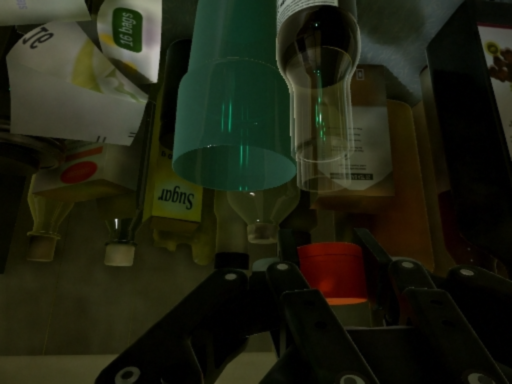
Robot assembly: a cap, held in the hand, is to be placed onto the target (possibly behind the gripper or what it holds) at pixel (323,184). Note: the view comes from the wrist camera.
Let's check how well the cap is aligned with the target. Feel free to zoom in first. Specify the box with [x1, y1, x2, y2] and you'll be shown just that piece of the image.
[230, 150, 430, 350]
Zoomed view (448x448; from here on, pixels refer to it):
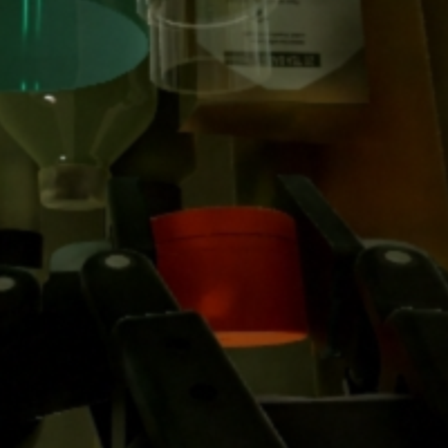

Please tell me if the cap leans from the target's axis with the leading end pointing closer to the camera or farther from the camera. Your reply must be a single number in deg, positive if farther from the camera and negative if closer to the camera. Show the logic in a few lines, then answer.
If it were straight, the cap would be seen about 82° from end-on
It's seen about 77° from end-on
Its rear end leans 82 - 77 = 5° closer to the camera, so its leading end points farther from the camera
Answer: +5

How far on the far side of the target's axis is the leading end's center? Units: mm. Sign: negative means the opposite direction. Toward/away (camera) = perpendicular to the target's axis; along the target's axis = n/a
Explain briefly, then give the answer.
Leading end at (214, 226), target at (209, 76)
Gap along the axis ≈ 32.7 mm
Pushed straight on, it lands at (207, 76)
Its miss has a component of 0.4 px closer to the camera
Scale that way ≈ 1.49 px/mm
Offset = 0.4 / 1.49 = 0.3 mm
Answer: -0.3

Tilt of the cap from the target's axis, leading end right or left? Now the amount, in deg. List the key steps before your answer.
Leading end at (214, 226)
20 mm back along its center line: (224, 327)
If it were straight, that would be at (219, 327)
The difference has a component of 5.0 px right
At about 5.2 px/mm, that's 5.0 / 5.2 = 1.0 mm
Its rear end leans asin(1.0 / 20) = 3° that way, so its leading end points left
Answer: 3 deg left

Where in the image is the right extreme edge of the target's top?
(271, 73)

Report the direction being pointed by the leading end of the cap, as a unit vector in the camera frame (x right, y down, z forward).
[-0.01, -0.92, 0.40]

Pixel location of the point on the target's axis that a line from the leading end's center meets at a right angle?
(216, 226)
